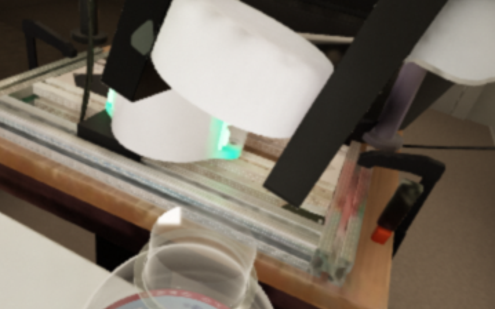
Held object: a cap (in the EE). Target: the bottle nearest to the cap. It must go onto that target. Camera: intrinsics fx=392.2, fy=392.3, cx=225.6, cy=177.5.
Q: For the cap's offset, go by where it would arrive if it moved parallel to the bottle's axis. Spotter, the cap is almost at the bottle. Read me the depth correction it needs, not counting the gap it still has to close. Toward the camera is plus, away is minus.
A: +3.5 mm
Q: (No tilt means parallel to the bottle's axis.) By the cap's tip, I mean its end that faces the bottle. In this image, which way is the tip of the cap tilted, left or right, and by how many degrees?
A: Left, 14 degrees
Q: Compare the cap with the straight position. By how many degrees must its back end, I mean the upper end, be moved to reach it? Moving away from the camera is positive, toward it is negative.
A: -4°
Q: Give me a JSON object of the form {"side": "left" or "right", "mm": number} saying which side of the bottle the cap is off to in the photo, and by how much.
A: {"side": "left", "mm": 1.4}
